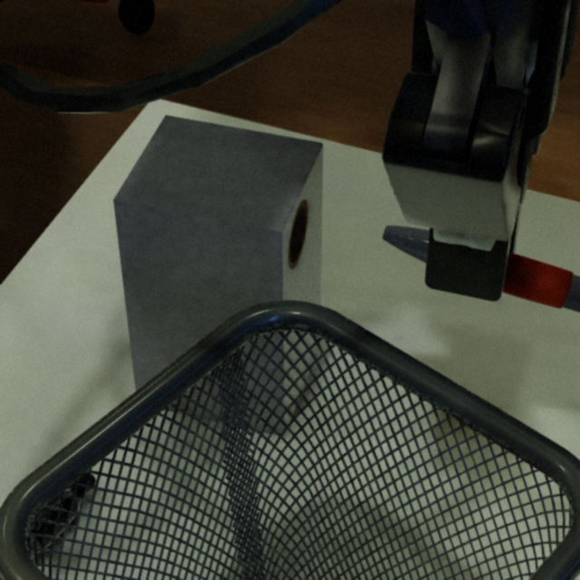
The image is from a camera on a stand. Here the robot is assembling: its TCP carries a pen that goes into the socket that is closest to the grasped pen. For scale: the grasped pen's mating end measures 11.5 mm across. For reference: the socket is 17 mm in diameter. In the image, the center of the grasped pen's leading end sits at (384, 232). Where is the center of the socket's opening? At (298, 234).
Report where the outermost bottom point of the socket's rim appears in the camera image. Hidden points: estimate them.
(292, 263)
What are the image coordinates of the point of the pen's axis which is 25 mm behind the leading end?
(467, 258)
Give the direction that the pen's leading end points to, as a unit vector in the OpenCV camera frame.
[-0.95, -0.31, 0.11]
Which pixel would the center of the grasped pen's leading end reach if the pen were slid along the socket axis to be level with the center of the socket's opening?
(304, 216)
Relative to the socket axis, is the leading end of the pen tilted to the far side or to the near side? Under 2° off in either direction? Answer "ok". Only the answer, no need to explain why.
Near side
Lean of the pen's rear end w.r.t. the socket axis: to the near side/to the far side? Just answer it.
Far side
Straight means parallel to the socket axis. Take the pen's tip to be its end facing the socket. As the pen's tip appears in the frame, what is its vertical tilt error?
Tip tilted up
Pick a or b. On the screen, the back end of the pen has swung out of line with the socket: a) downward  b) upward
a
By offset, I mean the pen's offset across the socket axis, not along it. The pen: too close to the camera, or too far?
Too far
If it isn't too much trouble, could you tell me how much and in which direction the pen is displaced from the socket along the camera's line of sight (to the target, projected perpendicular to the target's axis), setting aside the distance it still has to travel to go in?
4 mm away from the camera
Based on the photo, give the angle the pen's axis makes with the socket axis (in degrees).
9
